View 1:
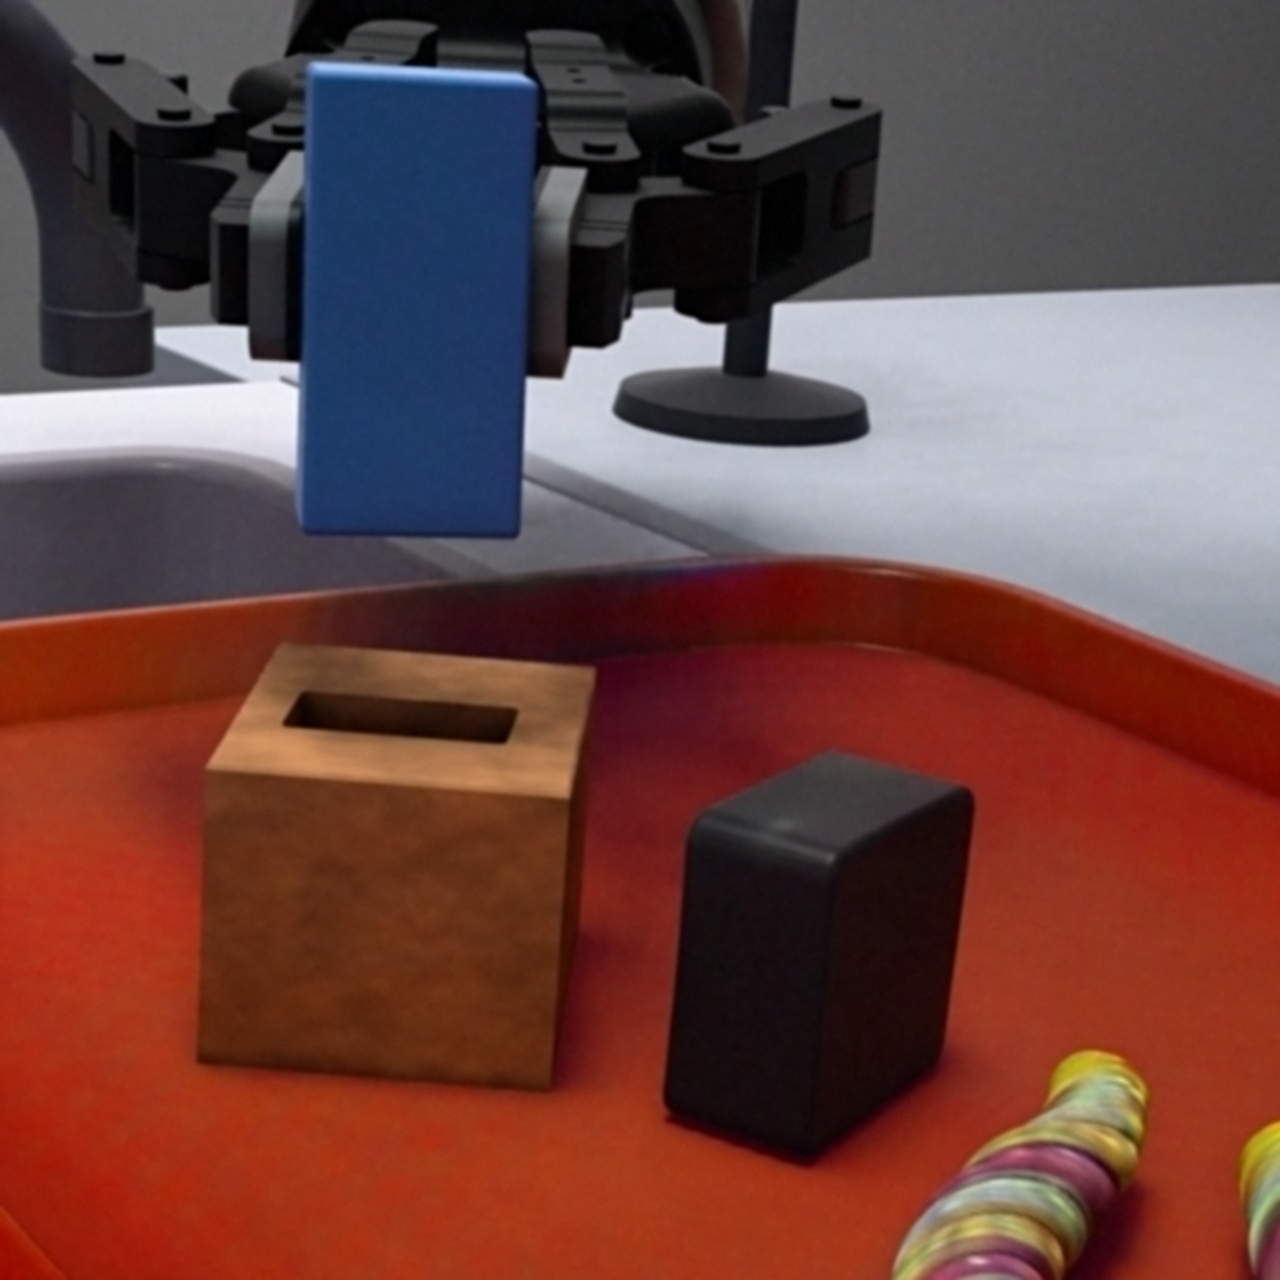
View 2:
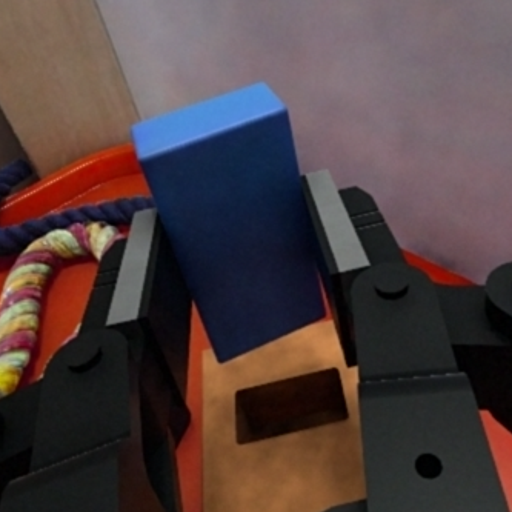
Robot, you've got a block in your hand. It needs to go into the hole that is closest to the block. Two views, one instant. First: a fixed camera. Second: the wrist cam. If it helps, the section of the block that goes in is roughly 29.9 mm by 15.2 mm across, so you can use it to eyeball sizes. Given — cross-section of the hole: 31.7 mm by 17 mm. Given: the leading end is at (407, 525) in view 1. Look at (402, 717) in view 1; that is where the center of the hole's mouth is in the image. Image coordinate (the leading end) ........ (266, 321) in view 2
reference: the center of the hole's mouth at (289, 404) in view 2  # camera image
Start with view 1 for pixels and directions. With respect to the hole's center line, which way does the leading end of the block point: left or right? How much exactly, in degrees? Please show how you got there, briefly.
Leading end at (407, 525)
50 mm back along its center line: (424, 155)
If it were straight, that would be at (424, 155)
The difference has a component of 0.9 px left
At about 7.66 px/mm, that's 0.9 / 7.66 = 0.1 mm
Its rear end leans asin(0.1 / 50) = 0° that way
Answer: 0°
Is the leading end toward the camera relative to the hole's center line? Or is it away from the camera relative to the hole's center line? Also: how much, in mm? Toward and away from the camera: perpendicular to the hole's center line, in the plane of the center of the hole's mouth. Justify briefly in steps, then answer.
View 1: leading end at (407, 525), hole at (402, 717)
View 2: leading end at (266, 321), hole at (289, 404)
Let g be the gap along the axis, d the offset away from view 1's camera, and s the offset to the right in view 1
s ≈ -0.6 mm
In view 1 it looks 26.0 mm out along the axis: 0.95 g + 0.31 d = 26.0
In view 2 it looks 20.9 mm out along the axis: 0.56 g - 0.83 d + 0.03 s = 20.9
Solving: g = 29.2 mm, d = -5.5 mm
Answer: toward, 5.5 mm
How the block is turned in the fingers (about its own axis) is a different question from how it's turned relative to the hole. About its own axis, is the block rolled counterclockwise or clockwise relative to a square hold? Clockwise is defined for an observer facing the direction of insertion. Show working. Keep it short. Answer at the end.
Across its leading end, its midline runs from (297, 523) to (514, 527)
Square in the fingers, that would run from (298, 517) to (515, 533)
So it's rolled about 13° counterclockwise
Answer: counterclockwise
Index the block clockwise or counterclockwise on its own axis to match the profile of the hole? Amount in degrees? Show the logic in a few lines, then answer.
Across its leading end, its midline runs from (297, 523) to (514, 527)
Matched to the hole, that would run from (298, 517) to (515, 533)
So it's rolled about 14° counterclockwise
Answer: clockwise, 14°
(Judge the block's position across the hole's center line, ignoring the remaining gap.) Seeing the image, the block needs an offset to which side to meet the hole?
The right
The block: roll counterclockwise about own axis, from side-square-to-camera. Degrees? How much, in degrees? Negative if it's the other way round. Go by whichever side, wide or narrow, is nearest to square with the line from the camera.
7
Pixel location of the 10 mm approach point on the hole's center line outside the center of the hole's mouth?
(405, 649)
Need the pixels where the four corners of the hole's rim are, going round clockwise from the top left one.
(300, 690), (519, 708), (508, 745), (280, 726)
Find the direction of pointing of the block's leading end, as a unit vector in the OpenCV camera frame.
[-0.07, 0.96, 0.28]
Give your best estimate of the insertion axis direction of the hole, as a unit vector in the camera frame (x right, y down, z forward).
[-0.07, 0.96, 0.28]
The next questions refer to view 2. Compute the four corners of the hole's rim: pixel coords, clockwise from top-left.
(233, 391), (337, 366), (350, 418), (236, 446)
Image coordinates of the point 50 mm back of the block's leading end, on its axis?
(216, 161)
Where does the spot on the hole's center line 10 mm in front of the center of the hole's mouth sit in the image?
(282, 383)
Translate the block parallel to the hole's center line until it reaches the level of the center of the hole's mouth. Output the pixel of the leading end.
(286, 387)
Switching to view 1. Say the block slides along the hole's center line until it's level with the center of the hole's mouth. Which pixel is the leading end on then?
(397, 729)
